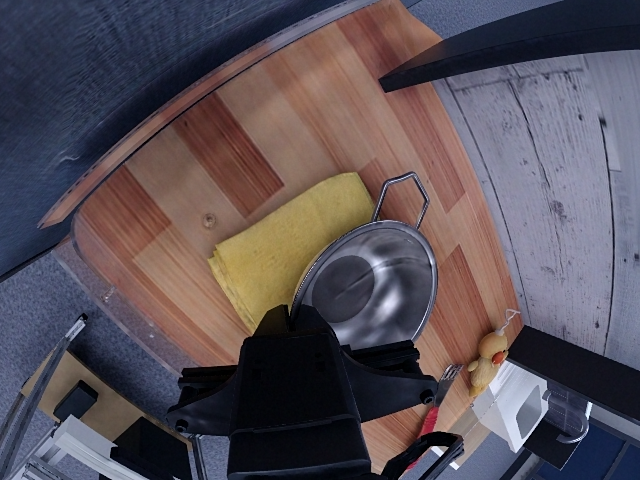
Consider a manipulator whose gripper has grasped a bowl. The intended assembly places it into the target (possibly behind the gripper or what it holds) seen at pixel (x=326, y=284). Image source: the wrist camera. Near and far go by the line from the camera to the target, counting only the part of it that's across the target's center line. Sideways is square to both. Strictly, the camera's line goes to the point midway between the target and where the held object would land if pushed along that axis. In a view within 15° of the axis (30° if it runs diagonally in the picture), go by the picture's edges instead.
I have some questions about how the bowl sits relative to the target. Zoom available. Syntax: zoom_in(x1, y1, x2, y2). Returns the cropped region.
zoom_in(180, 70, 550, 440)
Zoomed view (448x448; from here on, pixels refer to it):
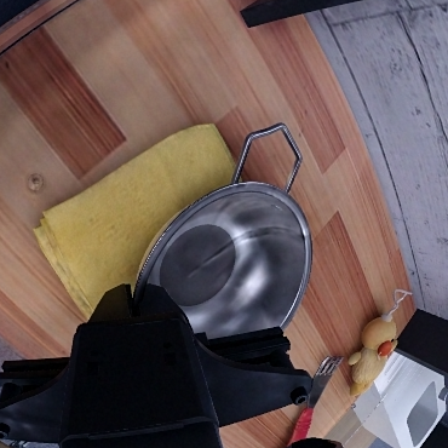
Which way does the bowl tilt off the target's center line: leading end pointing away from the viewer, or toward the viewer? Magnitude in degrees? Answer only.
6° toward
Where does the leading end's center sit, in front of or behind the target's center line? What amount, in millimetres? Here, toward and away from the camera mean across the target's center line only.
9.5 mm behind
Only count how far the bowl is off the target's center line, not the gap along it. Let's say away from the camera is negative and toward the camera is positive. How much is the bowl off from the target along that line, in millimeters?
-9.5 mm
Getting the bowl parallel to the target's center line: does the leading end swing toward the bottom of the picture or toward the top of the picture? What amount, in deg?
4° down
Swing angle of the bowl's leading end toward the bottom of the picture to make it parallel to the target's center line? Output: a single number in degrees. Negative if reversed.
4
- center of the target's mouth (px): [176, 259]
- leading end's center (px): [198, 266]
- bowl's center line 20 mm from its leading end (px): [221, 283]
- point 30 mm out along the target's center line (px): [207, 279]
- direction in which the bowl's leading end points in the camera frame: [-0.46, -0.27, 0.84]
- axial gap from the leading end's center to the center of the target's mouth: 5.5 mm
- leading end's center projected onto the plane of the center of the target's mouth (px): [193, 263]
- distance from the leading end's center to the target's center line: 10.0 mm
